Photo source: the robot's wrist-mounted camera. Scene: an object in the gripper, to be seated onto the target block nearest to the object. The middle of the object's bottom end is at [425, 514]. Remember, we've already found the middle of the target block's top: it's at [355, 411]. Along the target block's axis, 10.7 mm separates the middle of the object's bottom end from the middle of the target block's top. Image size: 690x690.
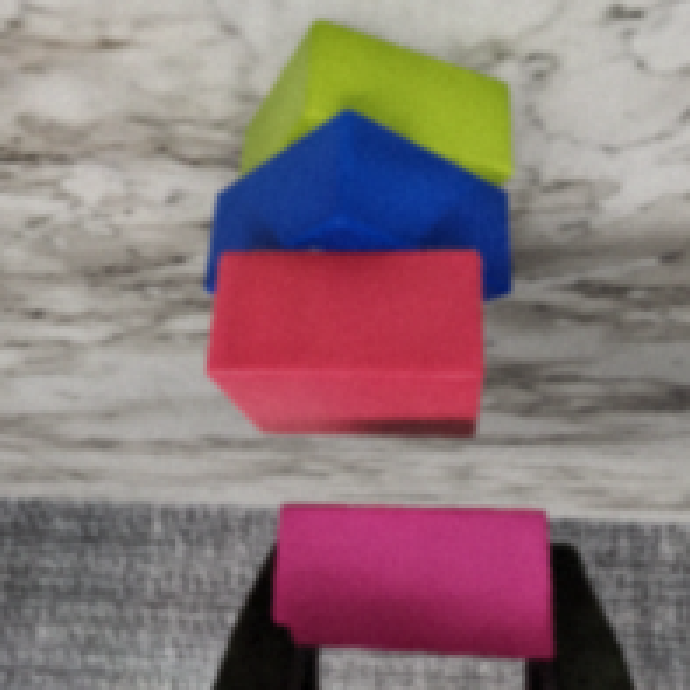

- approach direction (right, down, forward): [0.04, -0.90, 0.43]
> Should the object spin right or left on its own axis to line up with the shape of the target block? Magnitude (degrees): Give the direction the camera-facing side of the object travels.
right, 5.9°
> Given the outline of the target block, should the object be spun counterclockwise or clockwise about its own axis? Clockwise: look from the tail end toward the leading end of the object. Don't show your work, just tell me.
clockwise
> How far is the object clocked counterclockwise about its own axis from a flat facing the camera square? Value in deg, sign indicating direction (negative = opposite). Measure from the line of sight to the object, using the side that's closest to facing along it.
+7.4
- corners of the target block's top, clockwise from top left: [200, 375], [486, 379], [477, 440], [258, 435]
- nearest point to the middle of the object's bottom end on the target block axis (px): [350, 501]
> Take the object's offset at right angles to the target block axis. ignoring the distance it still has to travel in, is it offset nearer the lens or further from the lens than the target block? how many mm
further from the lens, 8.8 mm
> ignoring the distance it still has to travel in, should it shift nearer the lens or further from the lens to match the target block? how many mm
nearer the lens, 8.8 mm
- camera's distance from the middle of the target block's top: 10.1 cm
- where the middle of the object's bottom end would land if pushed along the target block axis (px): [426, 430]
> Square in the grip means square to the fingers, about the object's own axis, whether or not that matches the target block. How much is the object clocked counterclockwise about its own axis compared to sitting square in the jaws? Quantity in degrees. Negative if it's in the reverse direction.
+5.9
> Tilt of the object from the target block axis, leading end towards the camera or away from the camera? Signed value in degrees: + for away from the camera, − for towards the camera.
-3.7
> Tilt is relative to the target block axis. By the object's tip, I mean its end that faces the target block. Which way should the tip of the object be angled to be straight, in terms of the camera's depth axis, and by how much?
Away from the camera, 3.7°
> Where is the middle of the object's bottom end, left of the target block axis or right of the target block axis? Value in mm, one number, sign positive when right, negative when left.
+9.2
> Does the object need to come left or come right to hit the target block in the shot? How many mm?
Left, 9.2 mm
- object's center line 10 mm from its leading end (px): [425, 601]
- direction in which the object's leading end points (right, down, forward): [0.04, -0.93, 0.37]
